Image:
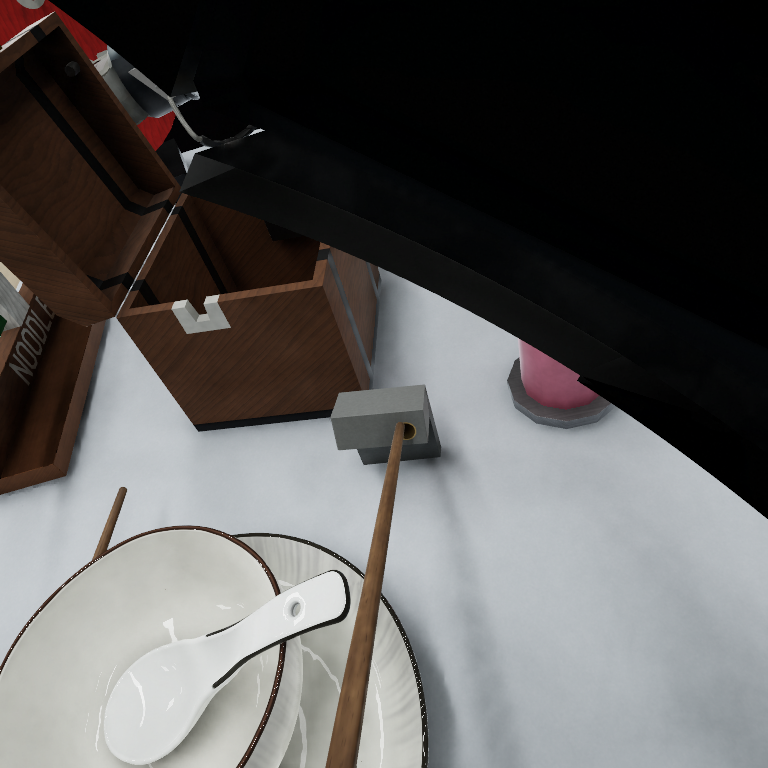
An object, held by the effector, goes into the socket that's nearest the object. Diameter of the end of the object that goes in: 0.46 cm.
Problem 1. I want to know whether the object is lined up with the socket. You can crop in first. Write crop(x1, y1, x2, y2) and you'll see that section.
crop(350, 380, 450, 480)
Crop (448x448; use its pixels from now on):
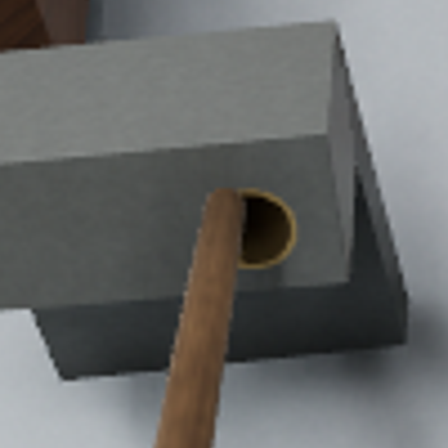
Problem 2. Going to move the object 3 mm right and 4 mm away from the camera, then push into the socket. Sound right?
Not yet. Swing the object's rear end 3° away from the camera, pivoting on its leading end. Then make that move, and push it straight in.
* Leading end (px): [225, 202]
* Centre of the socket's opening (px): [251, 229]
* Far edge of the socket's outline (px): [246, 263]
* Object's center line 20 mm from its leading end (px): [209, 296]
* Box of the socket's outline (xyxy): [210, 194, 291, 264]
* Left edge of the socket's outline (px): [210, 224]
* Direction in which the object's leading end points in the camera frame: [0.11, -0.40, 0.91]
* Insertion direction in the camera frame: [0.10, -0.45, 0.89]
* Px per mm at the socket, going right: 9.4
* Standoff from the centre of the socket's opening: 1 mm
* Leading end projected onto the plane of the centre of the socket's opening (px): [226, 196]
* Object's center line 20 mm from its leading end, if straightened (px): [211, 305]
